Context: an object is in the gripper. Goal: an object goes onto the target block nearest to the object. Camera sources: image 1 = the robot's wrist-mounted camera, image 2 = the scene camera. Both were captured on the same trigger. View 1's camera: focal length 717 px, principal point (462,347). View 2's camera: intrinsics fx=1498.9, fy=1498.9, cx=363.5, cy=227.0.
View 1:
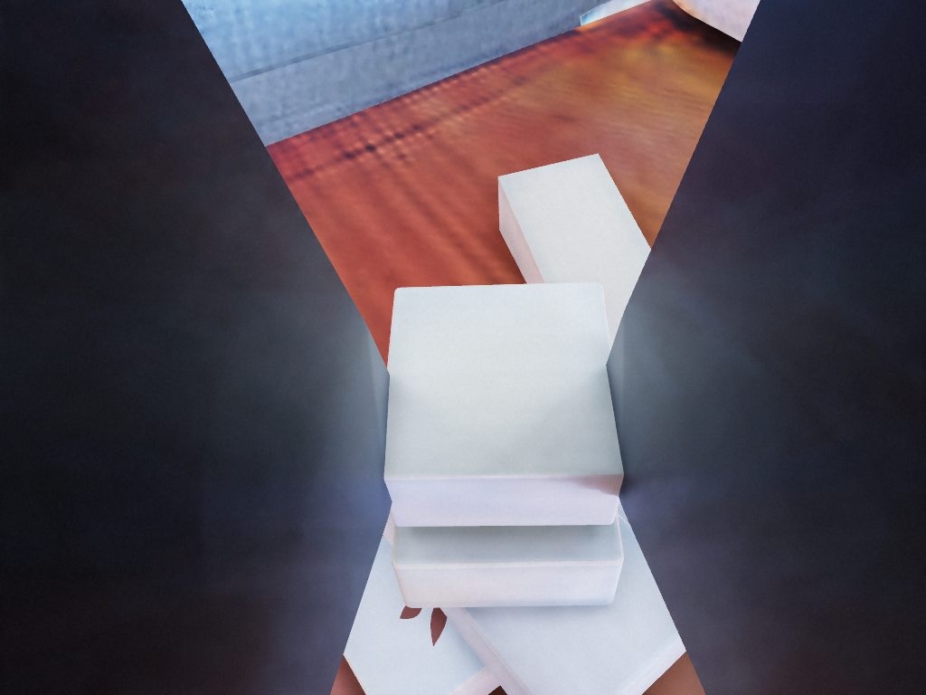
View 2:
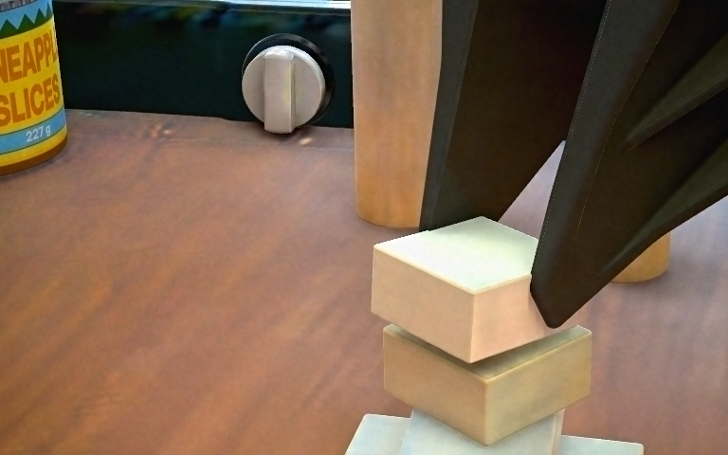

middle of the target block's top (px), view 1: (503,465)
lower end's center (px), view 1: (501,428)
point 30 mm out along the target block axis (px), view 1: (498,323)
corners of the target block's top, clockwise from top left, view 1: (402,385), (598,377), (627,563), (389,569)
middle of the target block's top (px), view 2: (487,328)
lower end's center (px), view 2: (473,319)
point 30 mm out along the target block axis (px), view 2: (488,189)
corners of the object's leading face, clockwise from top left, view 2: (369,312), (477,279), (578,326), (469,365)
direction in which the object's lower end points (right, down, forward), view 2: [-0.03, 0.94, 0.35]
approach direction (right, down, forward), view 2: [0.03, 0.92, 0.39]
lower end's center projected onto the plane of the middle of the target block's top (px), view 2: (473,335)
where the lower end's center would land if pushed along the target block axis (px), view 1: (501,441)
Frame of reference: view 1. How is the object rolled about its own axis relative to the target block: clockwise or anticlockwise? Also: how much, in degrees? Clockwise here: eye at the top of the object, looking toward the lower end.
1° clockwise
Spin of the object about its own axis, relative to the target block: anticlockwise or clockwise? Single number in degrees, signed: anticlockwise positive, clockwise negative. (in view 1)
-1
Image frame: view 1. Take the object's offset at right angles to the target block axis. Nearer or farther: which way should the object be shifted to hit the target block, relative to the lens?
Nearer
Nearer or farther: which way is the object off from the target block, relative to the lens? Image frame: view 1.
Farther
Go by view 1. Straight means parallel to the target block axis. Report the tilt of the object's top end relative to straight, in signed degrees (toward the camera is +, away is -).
+4°
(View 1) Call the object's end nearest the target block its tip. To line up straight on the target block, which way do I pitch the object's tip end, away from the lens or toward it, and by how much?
Toward the lens, 4°
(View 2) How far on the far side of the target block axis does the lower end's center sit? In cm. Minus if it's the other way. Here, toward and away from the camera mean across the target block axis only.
-0.3
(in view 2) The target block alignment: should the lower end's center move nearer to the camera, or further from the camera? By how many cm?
0.3 cm further
